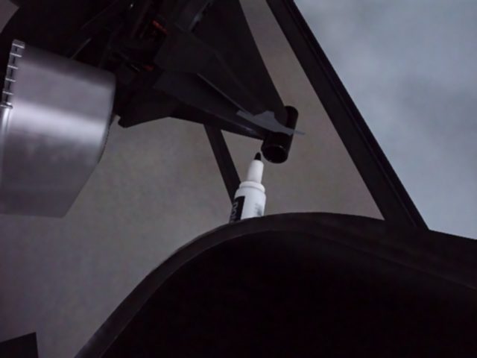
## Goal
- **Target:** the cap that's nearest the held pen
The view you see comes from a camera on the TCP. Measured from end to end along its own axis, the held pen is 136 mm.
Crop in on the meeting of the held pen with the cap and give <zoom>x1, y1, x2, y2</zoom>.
<zoom>230, 110, 330, 210</zoom>
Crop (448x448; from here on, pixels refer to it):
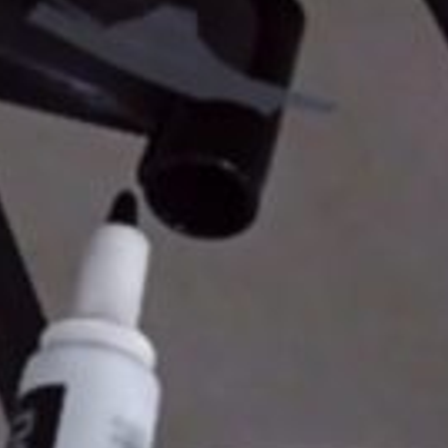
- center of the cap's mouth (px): [199, 199]
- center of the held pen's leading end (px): [127, 192]
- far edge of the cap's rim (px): [187, 230]
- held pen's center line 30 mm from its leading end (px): [87, 405]
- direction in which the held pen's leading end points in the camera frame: [0.18, -0.81, 0.56]
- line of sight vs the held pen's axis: 51°
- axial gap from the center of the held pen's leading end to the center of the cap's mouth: 2.7 mm
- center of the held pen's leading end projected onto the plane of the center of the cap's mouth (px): [133, 177]
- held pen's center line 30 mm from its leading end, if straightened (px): [52, 383]
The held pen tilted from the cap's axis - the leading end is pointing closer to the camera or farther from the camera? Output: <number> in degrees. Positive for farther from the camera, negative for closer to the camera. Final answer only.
-4
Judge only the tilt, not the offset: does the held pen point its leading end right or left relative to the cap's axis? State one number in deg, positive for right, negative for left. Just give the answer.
-8
